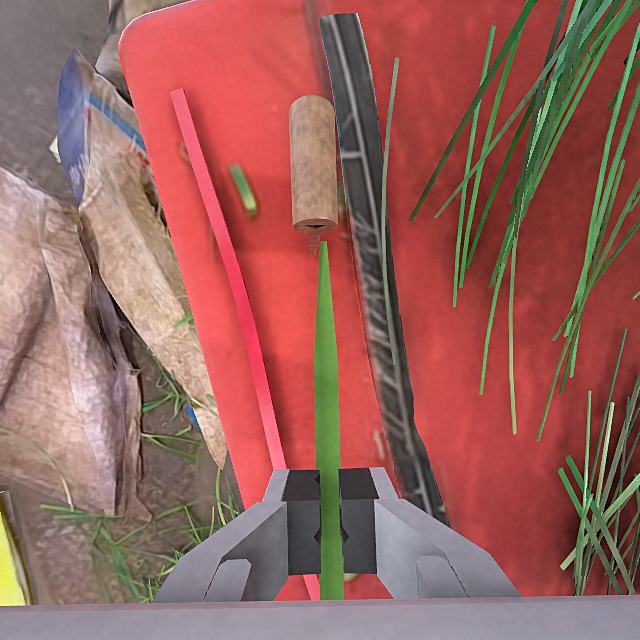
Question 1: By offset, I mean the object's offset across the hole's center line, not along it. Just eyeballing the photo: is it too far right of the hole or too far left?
It's too far right.
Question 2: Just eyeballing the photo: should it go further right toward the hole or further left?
It should go further left.
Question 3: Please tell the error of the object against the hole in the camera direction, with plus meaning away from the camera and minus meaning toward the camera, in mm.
-4 mm
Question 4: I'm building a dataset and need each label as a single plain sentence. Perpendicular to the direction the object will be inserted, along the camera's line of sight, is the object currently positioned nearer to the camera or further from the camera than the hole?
It is positioned nearer to the camera.
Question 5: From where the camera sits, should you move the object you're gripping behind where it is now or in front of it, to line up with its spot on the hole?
Behind
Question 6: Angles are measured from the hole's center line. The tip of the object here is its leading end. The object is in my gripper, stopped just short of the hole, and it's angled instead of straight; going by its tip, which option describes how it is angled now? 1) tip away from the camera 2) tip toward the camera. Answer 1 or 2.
1
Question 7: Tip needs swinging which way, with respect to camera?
Toward the camera.
